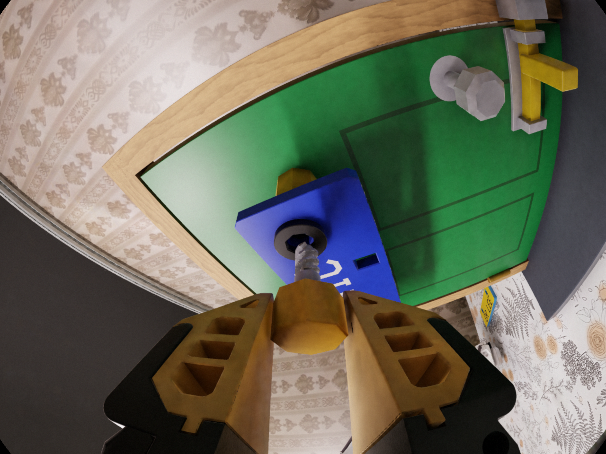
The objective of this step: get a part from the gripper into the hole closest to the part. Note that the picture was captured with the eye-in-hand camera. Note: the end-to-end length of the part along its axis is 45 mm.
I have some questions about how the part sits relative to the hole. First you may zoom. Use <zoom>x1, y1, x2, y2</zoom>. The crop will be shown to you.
<zoom>240, 220, 370, 350</zoom>
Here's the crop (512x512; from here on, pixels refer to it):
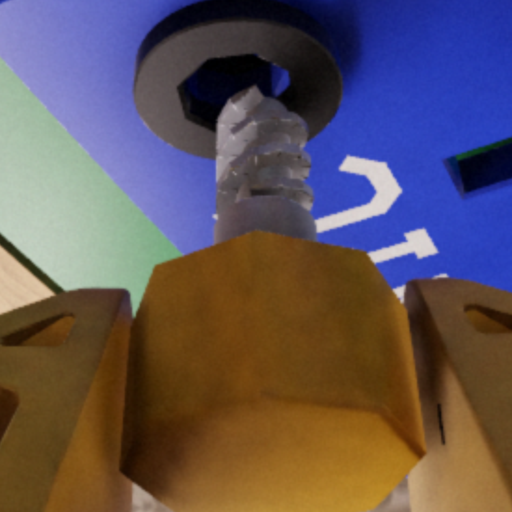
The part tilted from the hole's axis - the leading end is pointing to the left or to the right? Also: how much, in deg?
Right, 1°
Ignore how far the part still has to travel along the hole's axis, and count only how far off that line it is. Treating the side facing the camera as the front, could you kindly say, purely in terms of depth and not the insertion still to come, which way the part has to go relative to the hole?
Toward the front
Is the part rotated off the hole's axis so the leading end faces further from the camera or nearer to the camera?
Further
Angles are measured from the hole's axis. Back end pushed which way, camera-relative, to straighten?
Away from the camera.
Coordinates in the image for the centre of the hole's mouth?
[237, 96]
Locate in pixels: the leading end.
[261, 114]
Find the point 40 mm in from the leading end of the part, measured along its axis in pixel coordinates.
[270, 423]
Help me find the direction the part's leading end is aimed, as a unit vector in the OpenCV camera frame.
[-0.01, -0.60, 0.80]
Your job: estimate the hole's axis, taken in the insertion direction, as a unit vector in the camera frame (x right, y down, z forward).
[-0.03, -0.69, 0.73]
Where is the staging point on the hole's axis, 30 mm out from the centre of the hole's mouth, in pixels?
[245, 328]
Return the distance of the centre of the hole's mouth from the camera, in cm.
11.4 cm
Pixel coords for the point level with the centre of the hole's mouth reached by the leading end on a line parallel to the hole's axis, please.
[261, 104]
